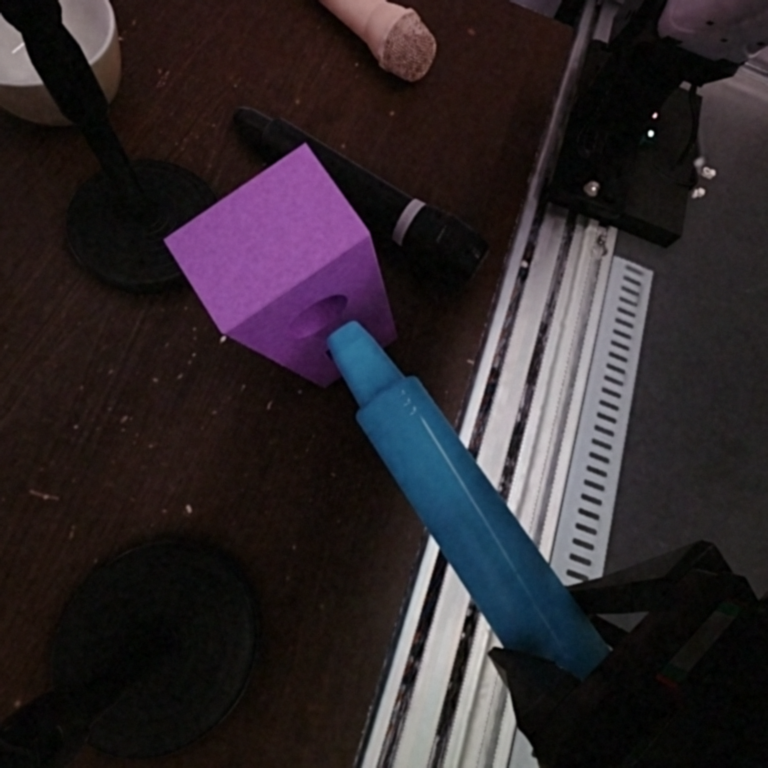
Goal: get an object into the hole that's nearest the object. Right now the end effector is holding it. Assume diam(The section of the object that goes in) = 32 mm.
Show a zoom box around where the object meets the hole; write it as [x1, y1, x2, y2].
[230, 160, 610, 540]
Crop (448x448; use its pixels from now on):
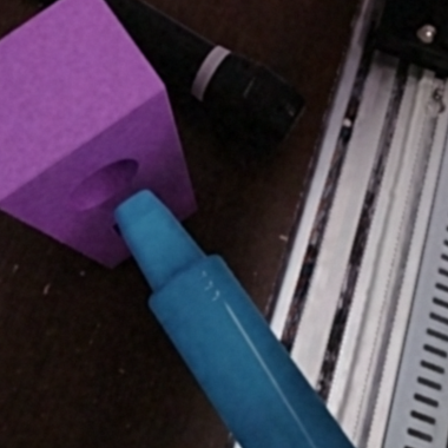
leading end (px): (131, 202)
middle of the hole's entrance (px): (103, 185)
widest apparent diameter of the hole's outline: 84 px
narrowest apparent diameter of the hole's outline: 30 px
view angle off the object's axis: 71°
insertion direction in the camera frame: [-0.55, -0.82, 0.16]
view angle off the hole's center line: 70°
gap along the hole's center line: 13.0 mm
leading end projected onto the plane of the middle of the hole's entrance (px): (113, 175)
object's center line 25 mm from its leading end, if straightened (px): (167, 255)
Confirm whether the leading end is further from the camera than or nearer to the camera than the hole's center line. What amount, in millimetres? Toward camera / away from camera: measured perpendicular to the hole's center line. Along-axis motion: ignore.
3.3 mm nearer
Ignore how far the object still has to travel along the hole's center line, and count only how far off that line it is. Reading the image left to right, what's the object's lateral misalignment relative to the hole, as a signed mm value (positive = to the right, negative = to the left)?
+5.4 mm
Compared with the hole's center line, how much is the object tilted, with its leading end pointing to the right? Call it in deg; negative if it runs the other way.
0
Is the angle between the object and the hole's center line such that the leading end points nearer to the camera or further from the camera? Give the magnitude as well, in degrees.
1° further
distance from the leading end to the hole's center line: 6.4 mm
